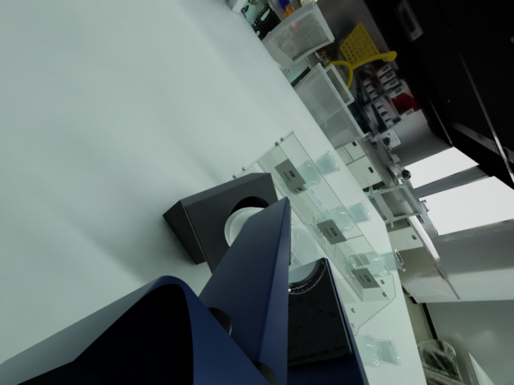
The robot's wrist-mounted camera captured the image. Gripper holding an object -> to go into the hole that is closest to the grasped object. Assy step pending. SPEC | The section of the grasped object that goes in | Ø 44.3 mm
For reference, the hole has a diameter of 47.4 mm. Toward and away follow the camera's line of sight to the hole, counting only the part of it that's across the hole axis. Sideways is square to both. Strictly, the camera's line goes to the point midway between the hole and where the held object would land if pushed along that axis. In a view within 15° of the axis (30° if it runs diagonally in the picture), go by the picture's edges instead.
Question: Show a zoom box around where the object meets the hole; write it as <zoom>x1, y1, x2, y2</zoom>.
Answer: <zoom>180, 170, 360, 350</zoom>
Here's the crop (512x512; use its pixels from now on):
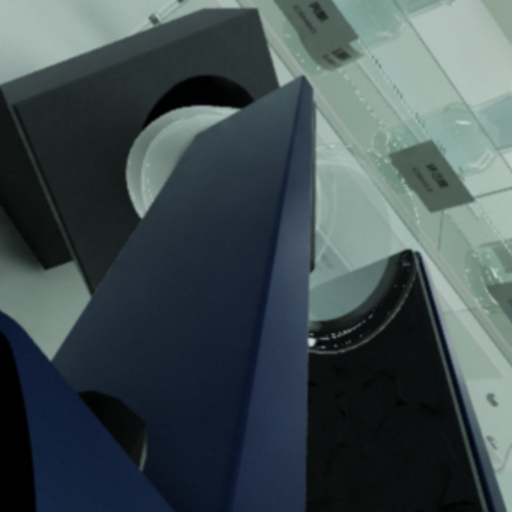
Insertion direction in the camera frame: [-0.45, -0.09, 0.89]
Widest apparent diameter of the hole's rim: 138 px
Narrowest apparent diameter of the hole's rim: 118 px
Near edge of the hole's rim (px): [150, 109]
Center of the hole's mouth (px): [204, 142]
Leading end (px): [191, 171]
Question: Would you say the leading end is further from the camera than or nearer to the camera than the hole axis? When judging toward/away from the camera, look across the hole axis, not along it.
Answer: Nearer
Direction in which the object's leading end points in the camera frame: [-0.33, 0.05, 0.94]
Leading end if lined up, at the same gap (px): [212, 146]
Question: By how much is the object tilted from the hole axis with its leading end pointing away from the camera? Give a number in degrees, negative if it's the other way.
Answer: 11
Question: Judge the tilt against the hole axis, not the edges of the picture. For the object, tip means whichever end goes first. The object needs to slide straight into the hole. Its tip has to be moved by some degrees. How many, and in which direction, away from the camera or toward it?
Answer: 11 degrees, toward the camera.
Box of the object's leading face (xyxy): [126, 107, 251, 238]
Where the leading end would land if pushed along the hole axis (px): [184, 167]
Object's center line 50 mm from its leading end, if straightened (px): [273, 227]
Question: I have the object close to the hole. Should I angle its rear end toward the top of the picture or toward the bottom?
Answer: Bottom
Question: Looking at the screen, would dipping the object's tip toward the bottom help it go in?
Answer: No
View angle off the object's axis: 18 degrees
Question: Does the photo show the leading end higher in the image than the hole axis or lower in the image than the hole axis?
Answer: Lower
